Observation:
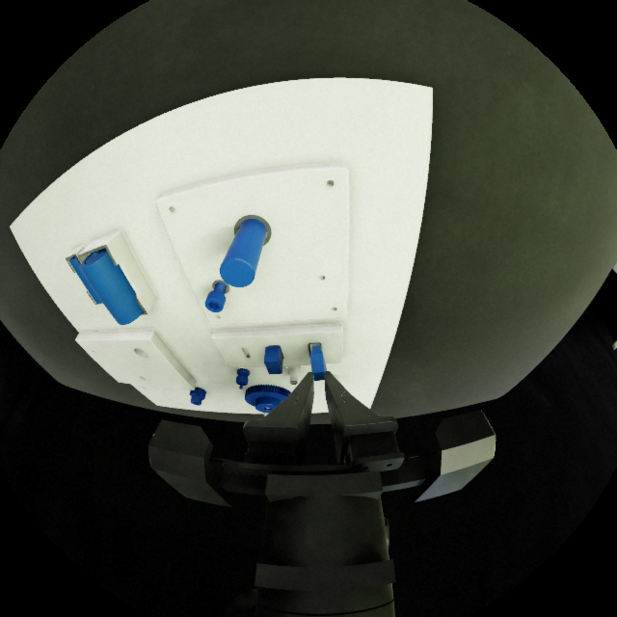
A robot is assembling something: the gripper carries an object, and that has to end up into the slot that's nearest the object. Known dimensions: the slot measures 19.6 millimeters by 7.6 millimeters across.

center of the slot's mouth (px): (315, 350)
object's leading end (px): (318, 353)
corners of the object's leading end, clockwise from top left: (312, 346), (320, 344), (324, 359), (316, 361)
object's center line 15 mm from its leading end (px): (318, 366)
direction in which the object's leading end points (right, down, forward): [0.00, -0.54, 0.84]
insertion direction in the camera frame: [-0.01, -0.71, 0.71]
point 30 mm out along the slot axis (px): (316, 380)
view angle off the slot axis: 55°
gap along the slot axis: 9.6 mm
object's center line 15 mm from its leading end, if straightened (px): (319, 368)

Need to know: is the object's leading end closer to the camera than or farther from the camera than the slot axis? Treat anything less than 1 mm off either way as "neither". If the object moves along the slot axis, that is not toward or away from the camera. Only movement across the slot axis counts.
closer

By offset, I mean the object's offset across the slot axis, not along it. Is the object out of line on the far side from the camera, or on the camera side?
On the camera side, 9.7 mm.

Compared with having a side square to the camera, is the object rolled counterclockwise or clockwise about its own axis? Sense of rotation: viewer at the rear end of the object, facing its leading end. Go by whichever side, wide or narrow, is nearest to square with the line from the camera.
counterclockwise

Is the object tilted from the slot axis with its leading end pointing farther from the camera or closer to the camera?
farther
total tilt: 12°
